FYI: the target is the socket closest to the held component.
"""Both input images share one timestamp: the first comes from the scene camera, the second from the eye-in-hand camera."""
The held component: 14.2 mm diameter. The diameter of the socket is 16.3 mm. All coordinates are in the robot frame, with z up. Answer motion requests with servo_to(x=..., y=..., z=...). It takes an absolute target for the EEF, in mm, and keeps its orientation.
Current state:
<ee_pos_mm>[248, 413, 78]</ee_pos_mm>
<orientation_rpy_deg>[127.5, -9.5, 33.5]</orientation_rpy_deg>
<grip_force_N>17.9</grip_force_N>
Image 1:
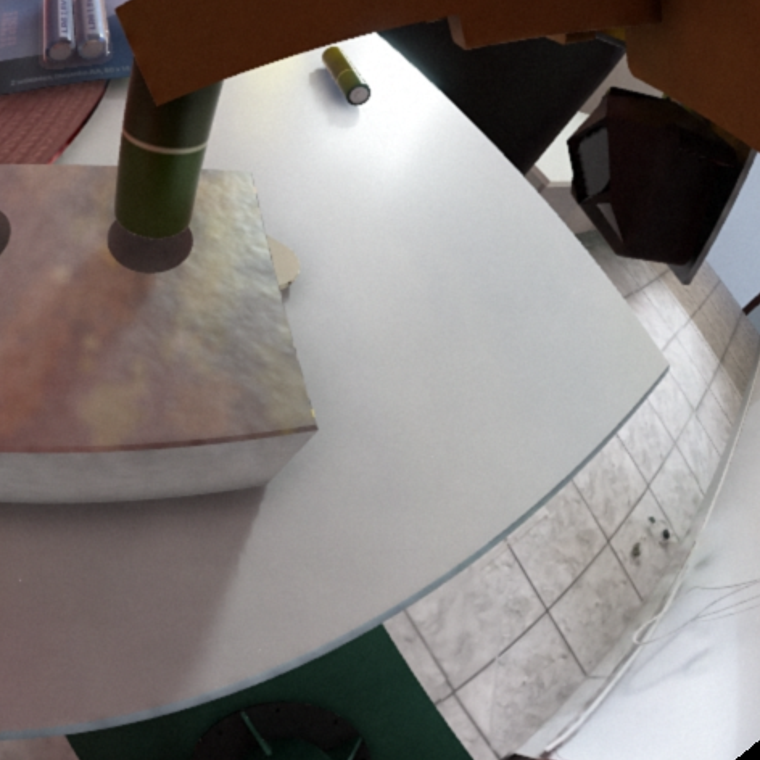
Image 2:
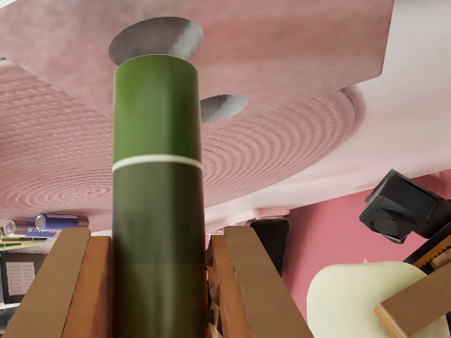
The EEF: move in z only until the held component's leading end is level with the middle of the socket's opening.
servo_to(x=248, y=413, z=74)

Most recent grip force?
17.9 N
